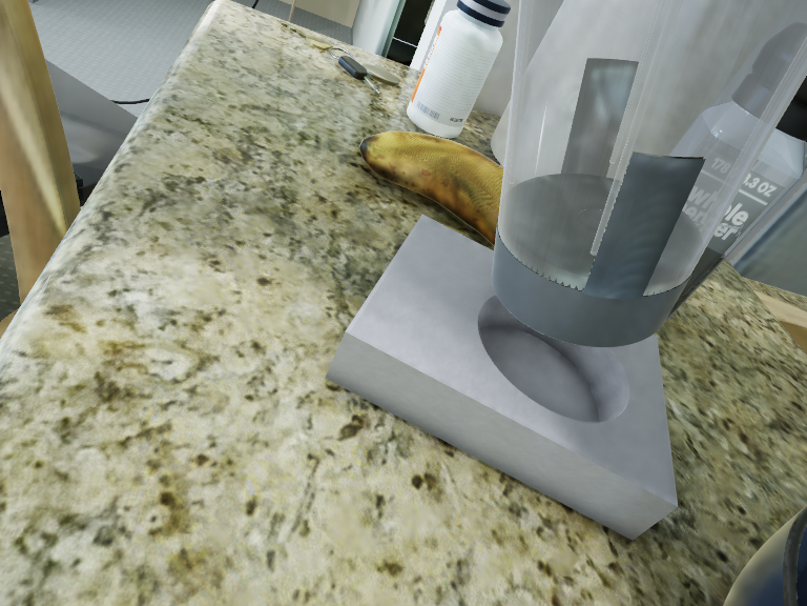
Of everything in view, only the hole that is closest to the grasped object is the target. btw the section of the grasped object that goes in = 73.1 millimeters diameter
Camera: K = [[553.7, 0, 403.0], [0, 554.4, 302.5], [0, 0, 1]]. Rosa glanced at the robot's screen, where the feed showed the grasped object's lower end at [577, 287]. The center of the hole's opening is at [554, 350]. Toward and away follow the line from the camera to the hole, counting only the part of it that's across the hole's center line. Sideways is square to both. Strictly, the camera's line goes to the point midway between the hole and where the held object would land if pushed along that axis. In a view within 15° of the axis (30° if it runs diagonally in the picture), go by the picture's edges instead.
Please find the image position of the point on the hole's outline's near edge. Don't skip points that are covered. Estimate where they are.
[522, 393]
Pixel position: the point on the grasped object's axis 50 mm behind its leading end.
[611, 177]
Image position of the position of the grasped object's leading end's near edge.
[543, 336]
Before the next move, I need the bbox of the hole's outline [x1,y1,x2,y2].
[477, 292, 629, 422]
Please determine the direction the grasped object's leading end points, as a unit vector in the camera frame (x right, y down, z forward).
[-0.04, 0.75, 0.66]
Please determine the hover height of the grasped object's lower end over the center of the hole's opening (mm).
35.0 mm
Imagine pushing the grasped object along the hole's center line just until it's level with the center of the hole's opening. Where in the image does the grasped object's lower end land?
[534, 344]
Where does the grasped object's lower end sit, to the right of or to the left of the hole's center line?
left
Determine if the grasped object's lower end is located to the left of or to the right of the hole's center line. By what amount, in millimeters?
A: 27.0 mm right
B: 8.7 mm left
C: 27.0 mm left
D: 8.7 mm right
B
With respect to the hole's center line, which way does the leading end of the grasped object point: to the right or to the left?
right
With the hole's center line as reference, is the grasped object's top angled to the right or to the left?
left
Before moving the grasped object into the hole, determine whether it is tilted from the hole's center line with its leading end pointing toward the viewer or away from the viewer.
away
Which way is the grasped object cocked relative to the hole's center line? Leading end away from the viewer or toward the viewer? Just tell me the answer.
away
